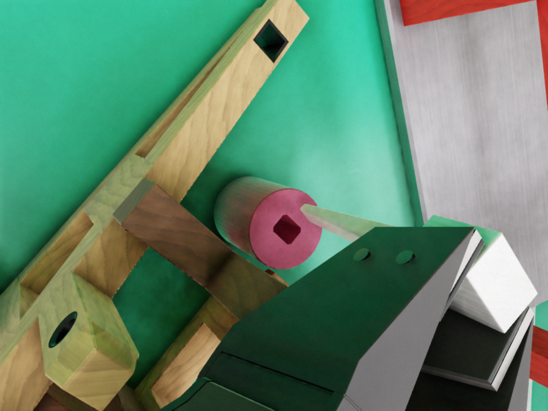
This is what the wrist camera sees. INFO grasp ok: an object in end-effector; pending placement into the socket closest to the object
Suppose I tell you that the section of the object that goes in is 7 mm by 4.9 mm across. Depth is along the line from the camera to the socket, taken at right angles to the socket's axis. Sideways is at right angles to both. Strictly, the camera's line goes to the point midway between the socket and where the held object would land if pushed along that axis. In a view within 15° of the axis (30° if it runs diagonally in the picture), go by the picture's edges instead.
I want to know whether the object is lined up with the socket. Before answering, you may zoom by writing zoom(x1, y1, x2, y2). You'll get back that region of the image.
zoom(220, 140, 350, 270)
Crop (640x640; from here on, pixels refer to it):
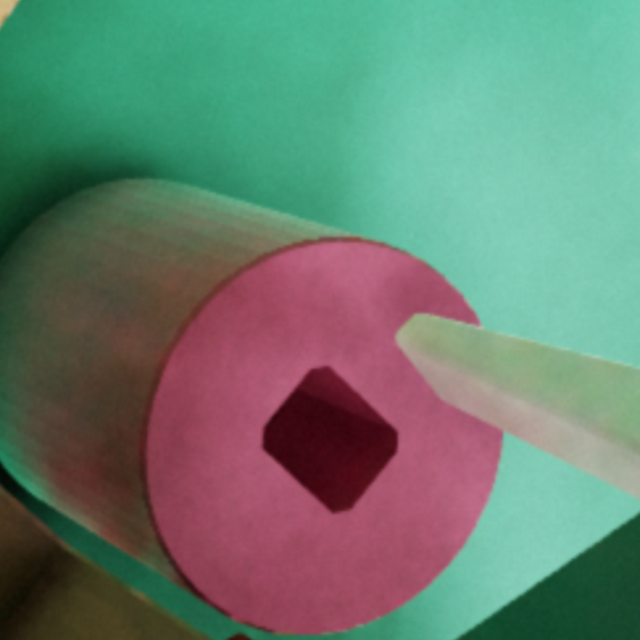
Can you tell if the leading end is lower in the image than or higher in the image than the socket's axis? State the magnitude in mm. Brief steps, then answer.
Leading end at x=429, y=355, socket at x=330, y=440
Gap along the axis ≈ 5.7 mm
Pushed straight in, it lands at x=391, y=341
Its miss has a component of 114.2 px up in the image
Scale that way ≈ 13.76 px/mm
Offset = 114.2 / 13.76 = 8.3 mm
Answer: higher, 8.3 mm
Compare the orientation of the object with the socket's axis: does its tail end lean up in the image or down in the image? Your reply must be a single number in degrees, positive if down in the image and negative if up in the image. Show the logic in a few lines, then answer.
Leading end at x=429, y=355
20 mm back along its center line: x=578, y=409
If it were straight, that would be at x=578, y=409
The difference has a component of 0.6 px down in the image
At about 15.54 px/mm, that's 0.6 / 15.54 = 0.0 mm
Its tail end leans asin(0.0 / 20) = 0° that way
Answer: 0
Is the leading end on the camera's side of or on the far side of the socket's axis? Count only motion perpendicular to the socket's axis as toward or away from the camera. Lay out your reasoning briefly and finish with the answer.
Leading end at x=429, y=355, socket at x=330, y=440
Gap along the axis ≈ 5.7 mm
Pushed straight in, it lands at x=391, y=341
Its miss has a component of 19.2 px away from the camera
Scale that way ≈ 11.97 px/mm
Offset = 19.2 / 11.97 = 1.6 mm
Answer: far side
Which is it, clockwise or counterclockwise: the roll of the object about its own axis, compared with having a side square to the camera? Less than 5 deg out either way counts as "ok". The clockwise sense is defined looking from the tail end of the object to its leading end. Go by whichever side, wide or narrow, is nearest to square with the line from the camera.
clockwise
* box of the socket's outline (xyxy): [252, 357, 406, 521]
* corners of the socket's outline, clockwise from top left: x=320, y=357, x=406, y=440, x=341, y=521, x=252, y=439
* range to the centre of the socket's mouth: 19.6 cm
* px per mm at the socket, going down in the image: 13.8
